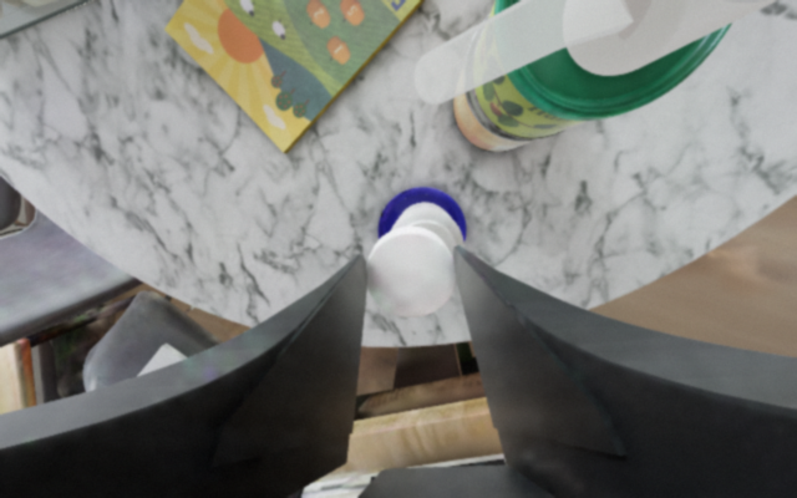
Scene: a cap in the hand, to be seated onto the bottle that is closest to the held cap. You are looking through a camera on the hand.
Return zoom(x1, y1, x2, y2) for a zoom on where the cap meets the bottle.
zoom(320, 160, 510, 350)
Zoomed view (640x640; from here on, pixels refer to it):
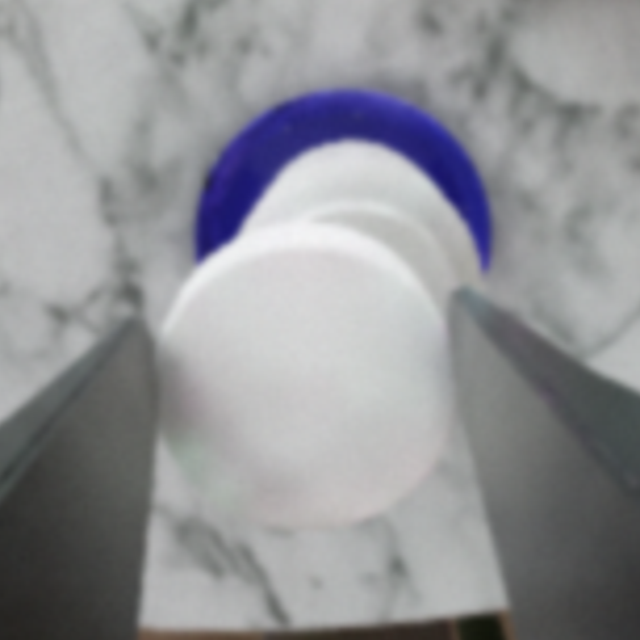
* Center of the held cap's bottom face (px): [304, 360]
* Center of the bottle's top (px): [353, 320]
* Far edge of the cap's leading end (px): [299, 485]
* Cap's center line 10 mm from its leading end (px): [305, 385]
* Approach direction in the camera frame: [0.09, -0.25, 0.97]
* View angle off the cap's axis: 22.1 degrees
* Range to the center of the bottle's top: 15.5 cm
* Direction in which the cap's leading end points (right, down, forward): [0.02, -0.31, 0.95]
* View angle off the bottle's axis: 15.7 degrees
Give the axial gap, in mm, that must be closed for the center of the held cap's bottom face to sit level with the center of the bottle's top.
Unclear from this far: probably 9 to 25 mm. A closer look would help.
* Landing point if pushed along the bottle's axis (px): [307, 332]
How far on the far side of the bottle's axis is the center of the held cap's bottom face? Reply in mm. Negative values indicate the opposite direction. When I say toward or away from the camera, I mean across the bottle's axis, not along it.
+2.6
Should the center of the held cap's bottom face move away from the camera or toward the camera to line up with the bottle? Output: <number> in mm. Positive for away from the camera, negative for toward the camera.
-2.6
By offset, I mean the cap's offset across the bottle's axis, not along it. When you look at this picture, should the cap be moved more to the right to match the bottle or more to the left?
right
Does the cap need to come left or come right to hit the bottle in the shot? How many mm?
Right, 8.3 mm
